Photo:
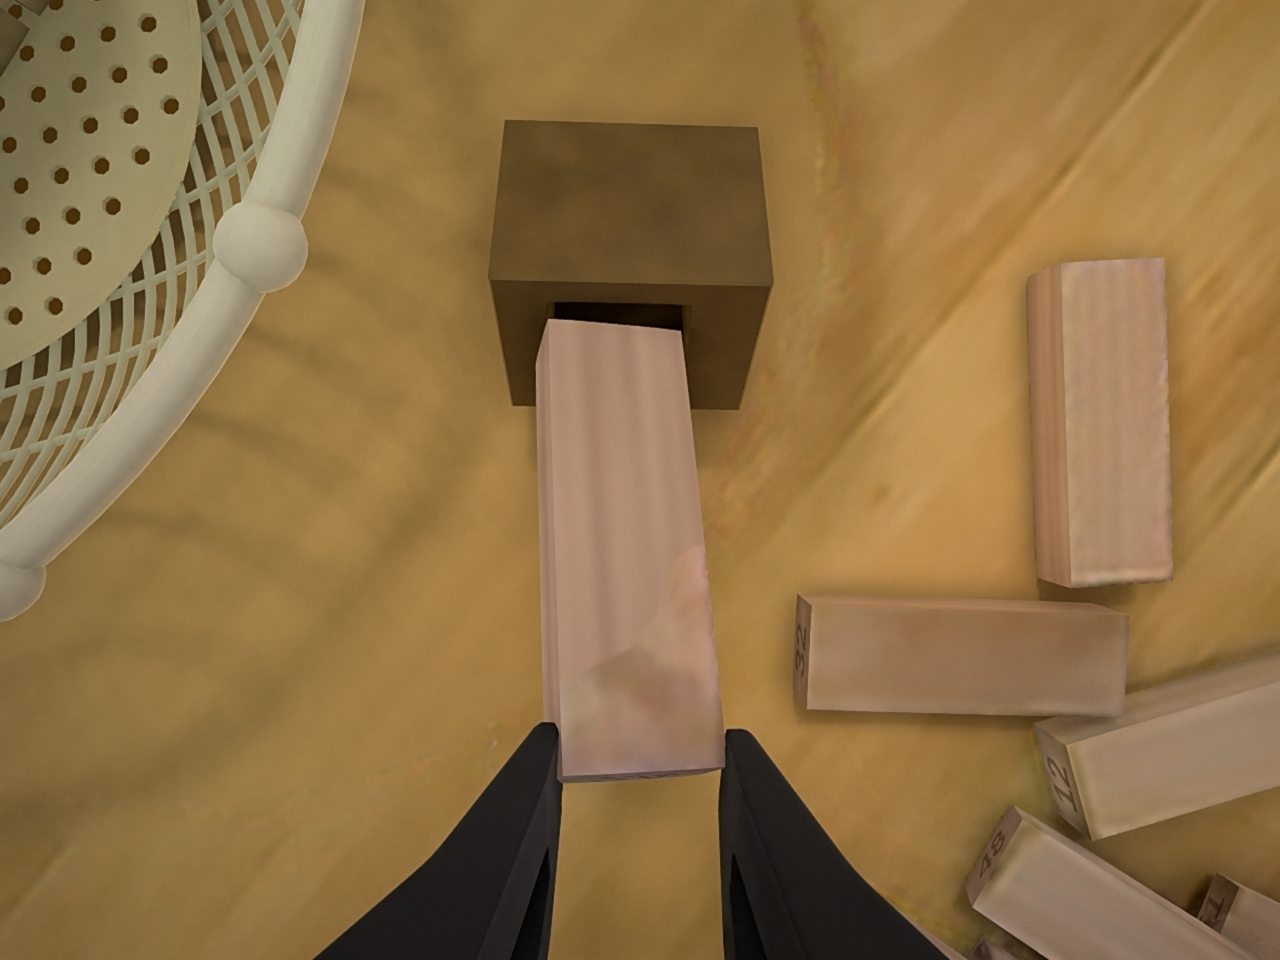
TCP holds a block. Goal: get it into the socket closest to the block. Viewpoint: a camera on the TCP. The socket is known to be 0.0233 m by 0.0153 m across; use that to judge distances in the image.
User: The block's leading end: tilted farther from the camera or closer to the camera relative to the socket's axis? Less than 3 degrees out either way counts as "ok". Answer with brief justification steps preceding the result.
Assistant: If it were straight, the block would be seen about 53° from end-on
It's seen about 57° from end-on
Its tail end leans 57 - 53 = 4° farther from the camera, so its leading end points closer to the camera
Answer: Closer
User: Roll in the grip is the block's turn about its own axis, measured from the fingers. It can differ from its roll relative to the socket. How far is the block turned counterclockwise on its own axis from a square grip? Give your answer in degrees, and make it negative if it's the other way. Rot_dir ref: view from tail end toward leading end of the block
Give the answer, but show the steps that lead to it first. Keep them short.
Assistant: Across its leading end, its midline runs from [541, 341] to [669, 351]
Square in the fingers, that would run from [540, 350] to [672, 343]
So it's rolled about 14° clockwise
Answer: -14
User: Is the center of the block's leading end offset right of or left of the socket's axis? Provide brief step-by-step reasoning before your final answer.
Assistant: Leading end at [606, 346], socket at [618, 333]
Gap along the axis ≈ 2.7 mm
Pushed straight in, it lands at [606, 333]
Its miss has a component of 11.8 px left
Scale that way ≈ 6.09 px/mm
Offset = 11.8 / 6.09 = 1.9 mm
Answer: Left
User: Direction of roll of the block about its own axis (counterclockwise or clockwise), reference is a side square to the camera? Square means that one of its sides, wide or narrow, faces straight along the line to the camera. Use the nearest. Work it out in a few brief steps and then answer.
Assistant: Across its leading end, its midline runs from [541, 341] to [669, 351]
Square to the camera, that would run from [540, 350] to [672, 342]
So it's rolled about 15° clockwise
Answer: Clockwise
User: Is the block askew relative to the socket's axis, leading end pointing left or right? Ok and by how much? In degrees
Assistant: Left, 4 degrees
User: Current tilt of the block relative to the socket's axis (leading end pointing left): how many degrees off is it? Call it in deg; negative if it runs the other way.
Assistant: 4
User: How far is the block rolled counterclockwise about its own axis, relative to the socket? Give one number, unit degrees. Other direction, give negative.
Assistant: -13
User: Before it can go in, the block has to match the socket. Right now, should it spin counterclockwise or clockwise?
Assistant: counterclockwise
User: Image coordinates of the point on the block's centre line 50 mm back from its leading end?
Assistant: [626, 653]
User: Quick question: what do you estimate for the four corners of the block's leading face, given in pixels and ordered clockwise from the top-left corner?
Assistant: [547, 316], [681, 329], [658, 372], [535, 363]
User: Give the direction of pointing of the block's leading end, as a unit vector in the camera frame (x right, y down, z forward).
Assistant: [-0.07, -0.92, 0.40]
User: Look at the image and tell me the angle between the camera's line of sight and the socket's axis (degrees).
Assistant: 52 degrees
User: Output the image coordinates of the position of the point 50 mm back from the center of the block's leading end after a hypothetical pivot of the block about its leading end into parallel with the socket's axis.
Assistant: [600, 647]
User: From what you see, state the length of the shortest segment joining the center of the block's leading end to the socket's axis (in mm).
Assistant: 1.9 mm
